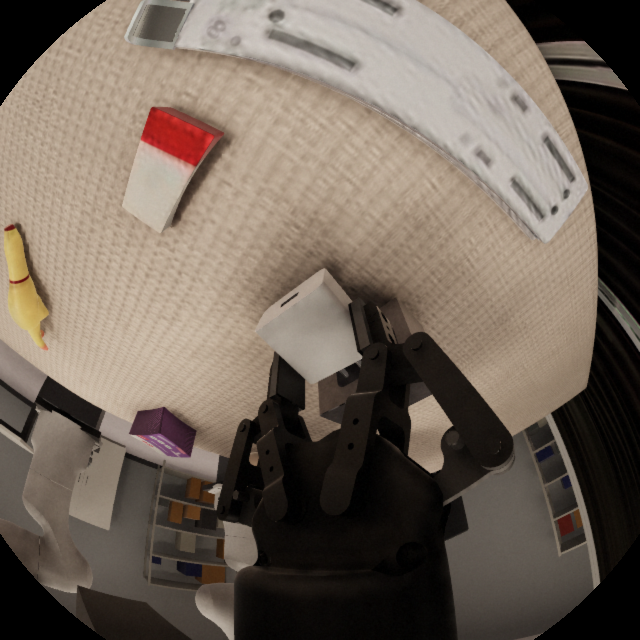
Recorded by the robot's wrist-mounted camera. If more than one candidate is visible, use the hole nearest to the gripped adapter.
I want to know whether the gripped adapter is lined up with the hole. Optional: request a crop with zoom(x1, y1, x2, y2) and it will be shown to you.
zoom(210, 230, 430, 450)
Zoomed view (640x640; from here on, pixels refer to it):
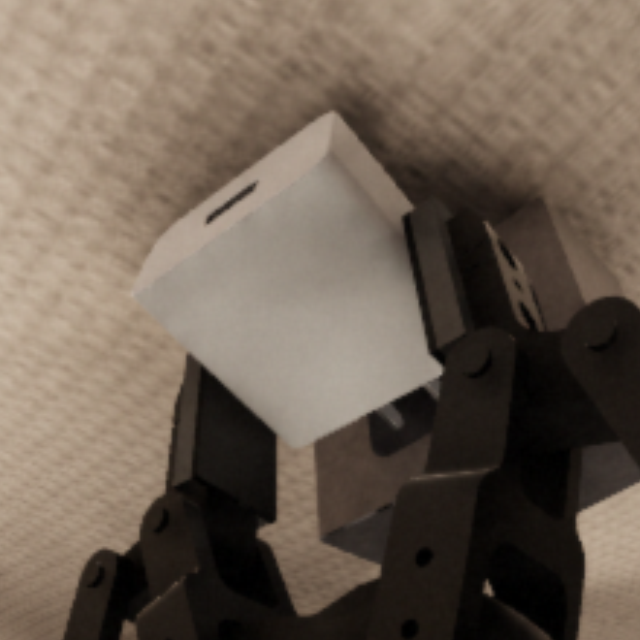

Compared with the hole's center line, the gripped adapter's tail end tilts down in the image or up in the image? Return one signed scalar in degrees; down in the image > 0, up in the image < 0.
-12
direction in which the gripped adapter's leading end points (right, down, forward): [0.62, 0.69, 0.36]

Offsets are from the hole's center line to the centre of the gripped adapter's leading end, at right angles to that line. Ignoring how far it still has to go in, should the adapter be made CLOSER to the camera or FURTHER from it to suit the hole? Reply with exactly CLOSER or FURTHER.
FURTHER

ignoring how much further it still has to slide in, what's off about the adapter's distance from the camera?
it's too close

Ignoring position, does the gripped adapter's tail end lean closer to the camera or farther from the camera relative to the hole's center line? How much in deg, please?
8° farther
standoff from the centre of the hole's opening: 2.9 mm
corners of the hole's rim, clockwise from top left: [362, 372], [526, 266], [557, 360], [372, 464]

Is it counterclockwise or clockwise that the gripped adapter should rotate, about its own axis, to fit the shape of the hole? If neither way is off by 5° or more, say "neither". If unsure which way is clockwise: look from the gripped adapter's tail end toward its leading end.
neither
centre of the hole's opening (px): [450, 367]
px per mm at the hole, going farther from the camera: 3.0
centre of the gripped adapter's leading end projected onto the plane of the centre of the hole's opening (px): [431, 418]
